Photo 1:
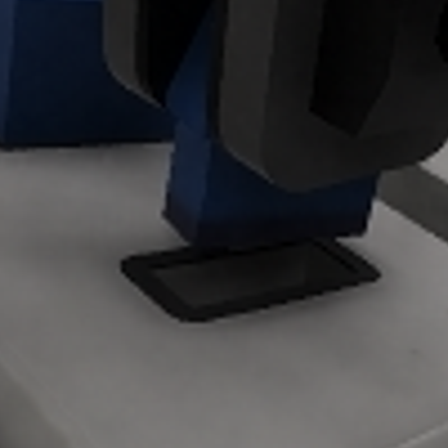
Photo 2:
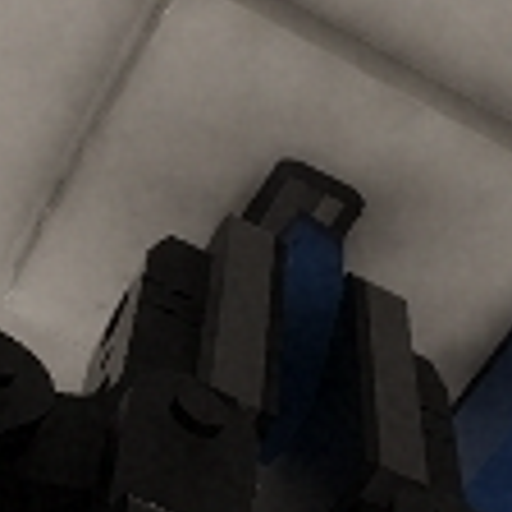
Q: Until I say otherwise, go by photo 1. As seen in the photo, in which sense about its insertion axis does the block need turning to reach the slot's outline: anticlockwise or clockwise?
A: anticlockwise
